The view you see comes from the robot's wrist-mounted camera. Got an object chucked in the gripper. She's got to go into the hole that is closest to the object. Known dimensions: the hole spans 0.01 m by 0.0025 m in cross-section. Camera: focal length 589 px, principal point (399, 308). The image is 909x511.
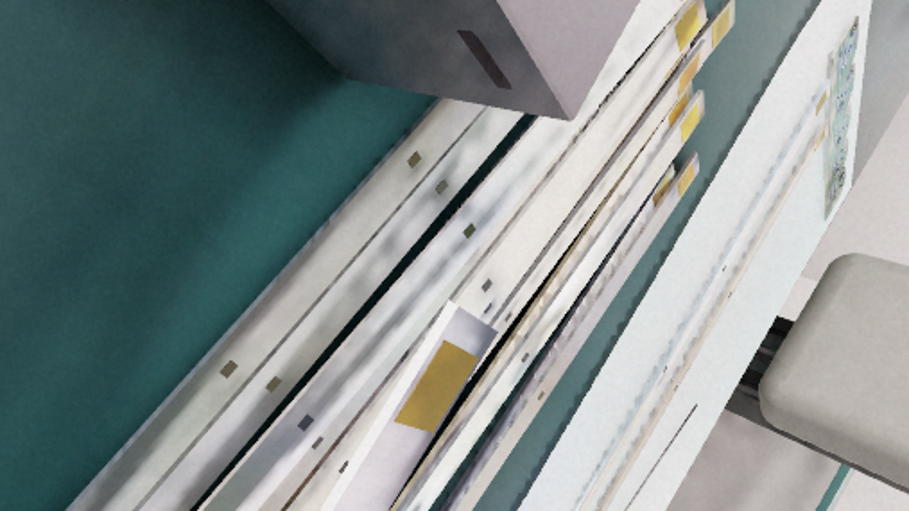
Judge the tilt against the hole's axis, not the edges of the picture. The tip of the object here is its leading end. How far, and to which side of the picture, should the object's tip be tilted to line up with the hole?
2.4° to the left

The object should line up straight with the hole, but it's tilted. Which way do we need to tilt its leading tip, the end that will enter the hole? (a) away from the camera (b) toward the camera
a

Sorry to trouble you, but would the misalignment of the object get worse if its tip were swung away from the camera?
No

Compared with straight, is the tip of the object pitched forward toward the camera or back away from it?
The tip is pitched forward toward the camera.

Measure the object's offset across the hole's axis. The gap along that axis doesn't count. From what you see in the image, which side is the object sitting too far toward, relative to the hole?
The right

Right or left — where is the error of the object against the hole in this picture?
Right

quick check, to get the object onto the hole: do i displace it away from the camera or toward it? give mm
away from the camera, 4 mm
